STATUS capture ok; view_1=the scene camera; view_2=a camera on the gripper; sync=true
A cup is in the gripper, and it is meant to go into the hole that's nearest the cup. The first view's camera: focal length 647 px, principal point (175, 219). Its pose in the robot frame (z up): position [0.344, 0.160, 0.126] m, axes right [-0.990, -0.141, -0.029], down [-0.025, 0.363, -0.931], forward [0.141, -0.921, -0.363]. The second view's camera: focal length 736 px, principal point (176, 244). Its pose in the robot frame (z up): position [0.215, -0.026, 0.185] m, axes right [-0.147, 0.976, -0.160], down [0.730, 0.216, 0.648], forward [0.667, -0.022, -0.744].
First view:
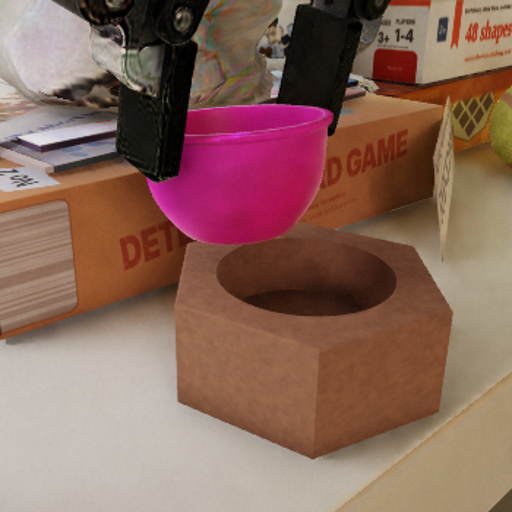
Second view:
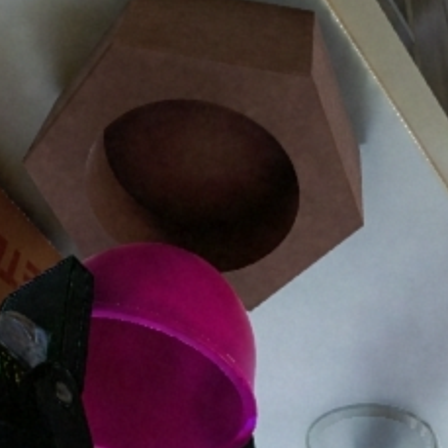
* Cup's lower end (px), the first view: (237, 228)
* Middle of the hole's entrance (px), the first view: (304, 272)
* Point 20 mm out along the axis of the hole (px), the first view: (307, 213)
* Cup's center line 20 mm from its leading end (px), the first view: (233, 165)
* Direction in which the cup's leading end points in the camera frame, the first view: [0.08, 0.96, 0.28]
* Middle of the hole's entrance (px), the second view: (190, 194)
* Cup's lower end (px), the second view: (166, 288)
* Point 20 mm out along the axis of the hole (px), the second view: (178, 245)
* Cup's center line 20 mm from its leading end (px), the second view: (146, 347)
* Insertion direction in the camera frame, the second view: [0.16, -0.65, 0.74]
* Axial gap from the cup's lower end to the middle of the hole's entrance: 14.2 mm
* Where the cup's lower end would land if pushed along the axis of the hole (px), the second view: (175, 253)
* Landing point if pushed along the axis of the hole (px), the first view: (237, 268)
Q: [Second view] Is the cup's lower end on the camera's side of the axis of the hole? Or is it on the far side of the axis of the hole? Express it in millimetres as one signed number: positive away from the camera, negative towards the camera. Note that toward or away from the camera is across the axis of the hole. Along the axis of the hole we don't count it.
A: +21.2
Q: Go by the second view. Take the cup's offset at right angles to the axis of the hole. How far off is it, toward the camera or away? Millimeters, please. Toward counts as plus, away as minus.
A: -21.2 mm
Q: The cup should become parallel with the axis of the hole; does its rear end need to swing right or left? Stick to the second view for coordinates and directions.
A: Right
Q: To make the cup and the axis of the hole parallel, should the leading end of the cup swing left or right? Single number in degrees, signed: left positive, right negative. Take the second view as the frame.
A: +4
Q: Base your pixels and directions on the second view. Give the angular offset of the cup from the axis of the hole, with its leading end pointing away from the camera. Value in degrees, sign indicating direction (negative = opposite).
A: -4
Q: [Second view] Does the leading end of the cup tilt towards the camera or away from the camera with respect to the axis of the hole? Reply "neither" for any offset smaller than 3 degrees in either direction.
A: Towards
